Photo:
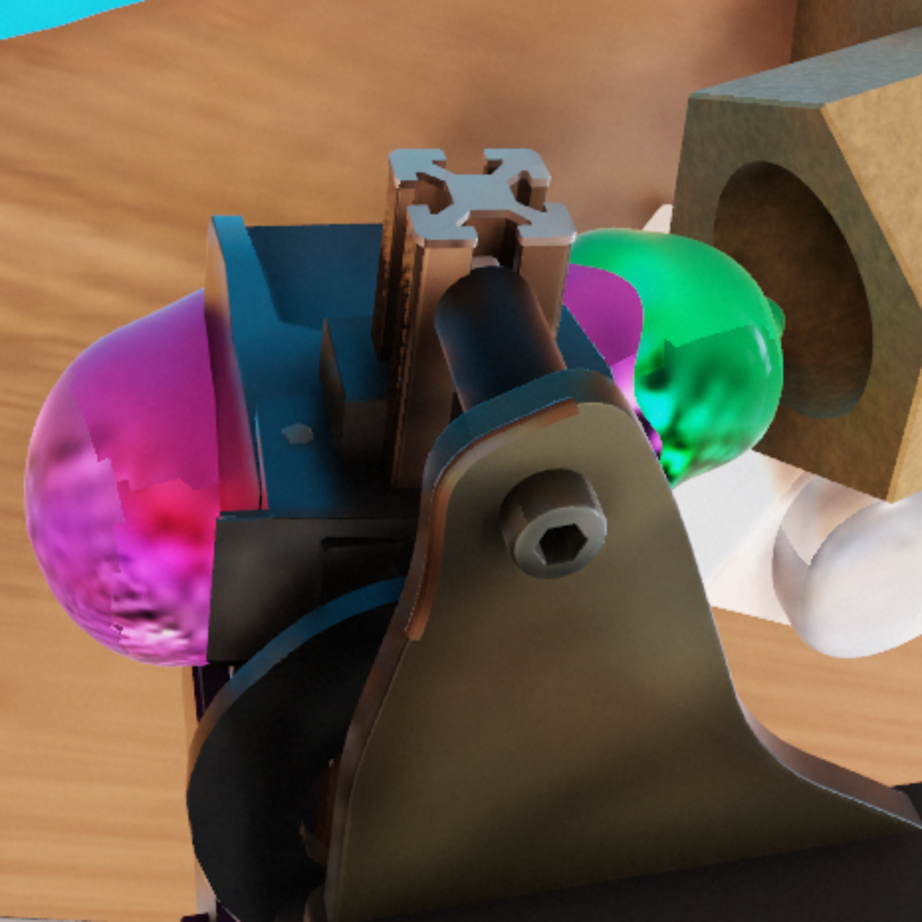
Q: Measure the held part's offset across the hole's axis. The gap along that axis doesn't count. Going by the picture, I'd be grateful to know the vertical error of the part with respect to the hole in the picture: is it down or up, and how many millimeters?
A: Down, 2 mm
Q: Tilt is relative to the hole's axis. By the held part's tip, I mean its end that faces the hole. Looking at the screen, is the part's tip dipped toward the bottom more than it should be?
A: Yes
